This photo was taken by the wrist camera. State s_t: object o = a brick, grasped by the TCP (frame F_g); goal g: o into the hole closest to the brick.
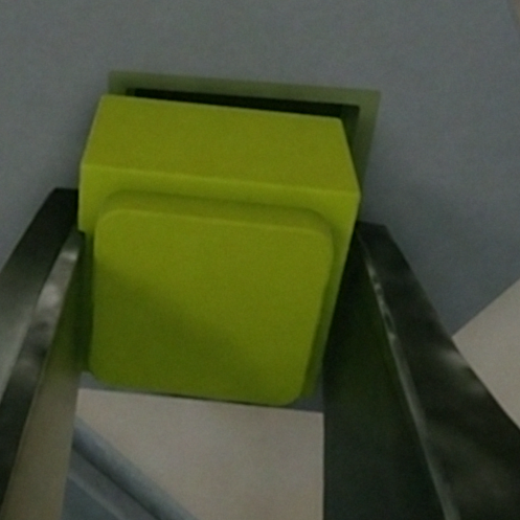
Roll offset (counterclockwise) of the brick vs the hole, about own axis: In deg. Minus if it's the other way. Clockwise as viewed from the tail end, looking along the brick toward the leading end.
-1.9

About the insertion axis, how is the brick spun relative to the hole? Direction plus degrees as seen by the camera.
CW 1.9°

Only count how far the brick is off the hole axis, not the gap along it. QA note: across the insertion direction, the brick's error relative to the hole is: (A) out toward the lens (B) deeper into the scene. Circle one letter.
A

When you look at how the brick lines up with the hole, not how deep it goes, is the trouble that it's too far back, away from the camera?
No

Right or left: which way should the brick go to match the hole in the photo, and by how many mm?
Right, 3.3 mm

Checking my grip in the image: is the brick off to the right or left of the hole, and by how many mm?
Left, 3.3 mm

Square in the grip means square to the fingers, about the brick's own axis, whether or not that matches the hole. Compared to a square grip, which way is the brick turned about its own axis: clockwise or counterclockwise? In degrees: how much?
Clockwise, 0.7 deg

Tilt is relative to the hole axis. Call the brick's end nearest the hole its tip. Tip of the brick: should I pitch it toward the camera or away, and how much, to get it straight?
Toward, 1.7°

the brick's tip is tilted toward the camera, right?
no

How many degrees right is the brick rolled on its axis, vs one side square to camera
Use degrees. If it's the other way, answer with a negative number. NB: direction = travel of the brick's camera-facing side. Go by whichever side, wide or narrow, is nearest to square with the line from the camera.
+4.4
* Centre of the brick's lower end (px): [208, 205]
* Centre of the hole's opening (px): [231, 193]
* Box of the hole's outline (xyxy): [120, 87, 361, 288]
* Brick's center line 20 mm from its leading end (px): [205, 295]
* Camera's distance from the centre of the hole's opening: 12.5 cm
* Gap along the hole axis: 5.7 mm
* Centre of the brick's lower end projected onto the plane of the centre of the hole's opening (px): [209, 183]
